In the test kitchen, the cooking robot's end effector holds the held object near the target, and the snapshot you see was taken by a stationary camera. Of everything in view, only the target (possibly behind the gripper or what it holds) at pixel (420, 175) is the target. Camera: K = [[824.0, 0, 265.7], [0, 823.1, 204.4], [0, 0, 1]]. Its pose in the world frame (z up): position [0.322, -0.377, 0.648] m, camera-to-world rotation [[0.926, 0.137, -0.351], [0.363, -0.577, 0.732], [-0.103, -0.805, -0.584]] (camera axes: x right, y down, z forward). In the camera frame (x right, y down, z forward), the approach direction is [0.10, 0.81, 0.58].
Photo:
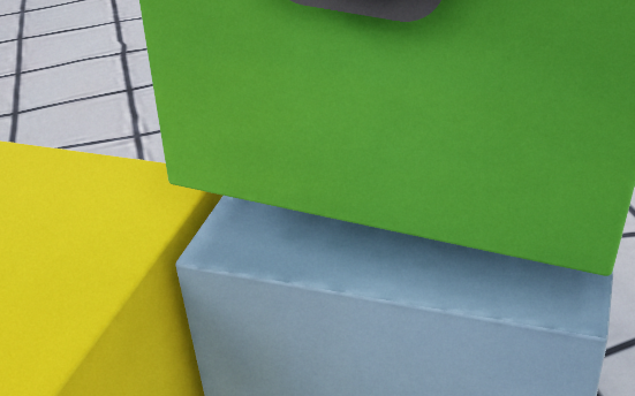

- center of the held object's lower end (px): (425, 113)
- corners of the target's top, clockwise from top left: (304, 74), (629, 102), (609, 342), (171, 262)
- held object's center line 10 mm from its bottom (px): (429, 64)
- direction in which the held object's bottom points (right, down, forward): [0.06, 0.79, 0.60]
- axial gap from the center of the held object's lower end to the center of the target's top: 11.4 mm
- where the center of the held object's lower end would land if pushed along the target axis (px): (425, 164)
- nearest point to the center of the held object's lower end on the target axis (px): (420, 123)
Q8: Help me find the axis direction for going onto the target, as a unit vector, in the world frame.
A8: [0.00, 0.00, -1.00]
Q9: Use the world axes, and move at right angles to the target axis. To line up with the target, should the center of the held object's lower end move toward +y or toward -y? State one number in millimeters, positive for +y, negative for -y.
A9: -3.8
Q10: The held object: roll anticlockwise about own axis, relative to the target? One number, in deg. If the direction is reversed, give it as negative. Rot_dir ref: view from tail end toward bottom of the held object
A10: -1
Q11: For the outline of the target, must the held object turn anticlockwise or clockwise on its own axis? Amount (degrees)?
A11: 1° anticlockwise
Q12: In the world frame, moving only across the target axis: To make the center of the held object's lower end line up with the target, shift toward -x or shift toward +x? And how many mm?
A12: 0.1 mm -x
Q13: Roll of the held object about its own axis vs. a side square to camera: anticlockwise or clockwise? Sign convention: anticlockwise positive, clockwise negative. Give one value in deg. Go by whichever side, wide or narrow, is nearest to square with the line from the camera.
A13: -12
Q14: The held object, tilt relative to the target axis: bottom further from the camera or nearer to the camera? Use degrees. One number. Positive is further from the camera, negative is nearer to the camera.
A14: 1
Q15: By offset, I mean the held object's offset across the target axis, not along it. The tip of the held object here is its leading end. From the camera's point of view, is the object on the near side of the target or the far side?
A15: The far side.
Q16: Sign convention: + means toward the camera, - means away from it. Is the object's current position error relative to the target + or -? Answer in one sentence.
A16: The error is -.
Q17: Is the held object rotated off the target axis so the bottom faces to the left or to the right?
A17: left
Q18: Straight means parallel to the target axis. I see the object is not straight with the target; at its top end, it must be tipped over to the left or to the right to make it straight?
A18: It must be tipped to the left.
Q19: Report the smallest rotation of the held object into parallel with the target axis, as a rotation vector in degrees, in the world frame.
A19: [0, -3, 0]
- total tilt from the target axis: 3°
